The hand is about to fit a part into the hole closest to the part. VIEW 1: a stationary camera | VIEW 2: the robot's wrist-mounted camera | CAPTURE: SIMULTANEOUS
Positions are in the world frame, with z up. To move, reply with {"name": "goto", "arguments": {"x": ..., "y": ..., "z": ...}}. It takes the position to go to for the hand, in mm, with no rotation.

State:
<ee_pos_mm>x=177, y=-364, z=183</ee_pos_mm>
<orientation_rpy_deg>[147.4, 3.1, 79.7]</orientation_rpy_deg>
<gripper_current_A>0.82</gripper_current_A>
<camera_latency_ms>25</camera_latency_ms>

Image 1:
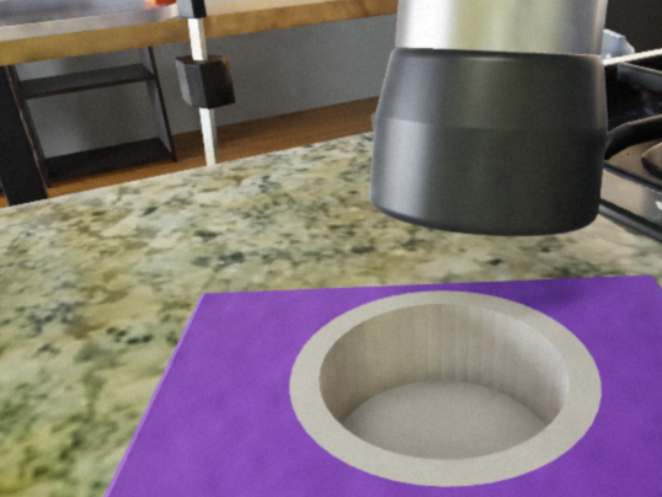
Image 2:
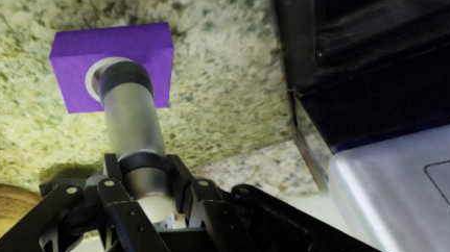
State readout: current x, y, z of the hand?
x=177, y=-364, z=183
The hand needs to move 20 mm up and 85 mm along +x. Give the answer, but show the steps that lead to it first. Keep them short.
Now at x=177, y=-364, z=183
Move by x=85, y=0, z=20
x: 177 + 85 = 262
y: -364 + 0 = -364
z: 183 + 20 = 203
=> {"name": "goto", "arguments": {"x": 262, "y": -364, "z": 203}}
